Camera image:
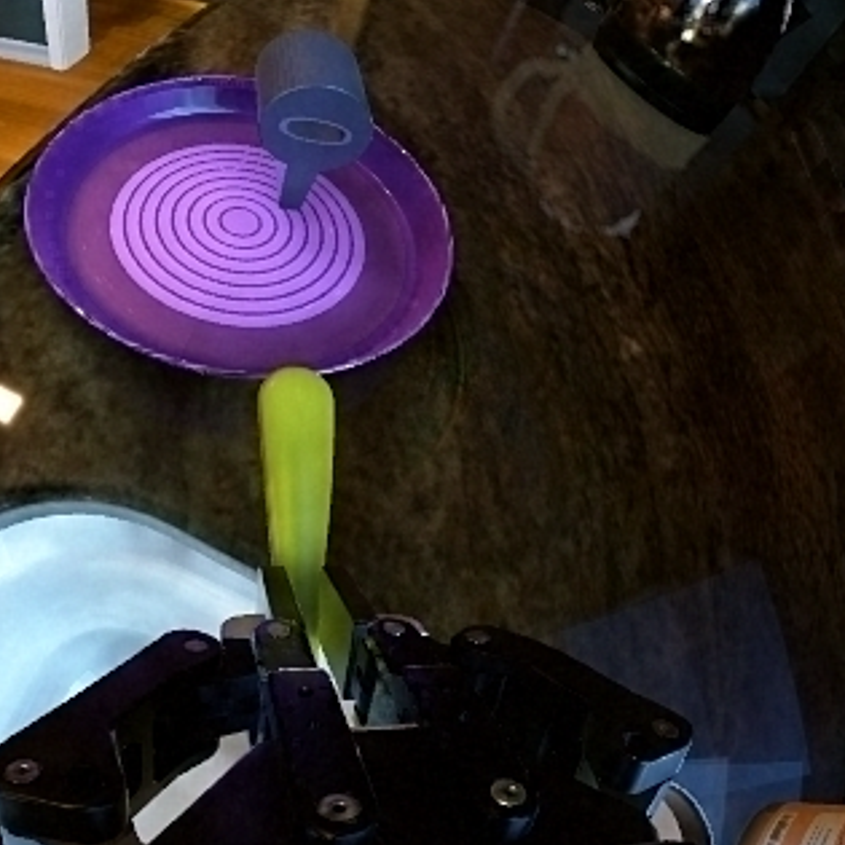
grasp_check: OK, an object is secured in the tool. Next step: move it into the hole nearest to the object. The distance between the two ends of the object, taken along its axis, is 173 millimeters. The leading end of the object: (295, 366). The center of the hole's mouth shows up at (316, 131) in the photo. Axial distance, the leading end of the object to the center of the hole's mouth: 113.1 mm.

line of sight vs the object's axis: 73.6°
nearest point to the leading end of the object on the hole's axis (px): (340, 365)
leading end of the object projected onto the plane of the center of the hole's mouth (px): (282, 133)

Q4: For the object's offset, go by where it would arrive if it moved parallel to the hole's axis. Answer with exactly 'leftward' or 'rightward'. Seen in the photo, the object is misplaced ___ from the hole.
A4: leftward

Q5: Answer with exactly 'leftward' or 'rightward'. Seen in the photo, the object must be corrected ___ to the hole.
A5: rightward

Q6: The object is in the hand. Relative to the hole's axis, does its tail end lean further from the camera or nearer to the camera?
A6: further
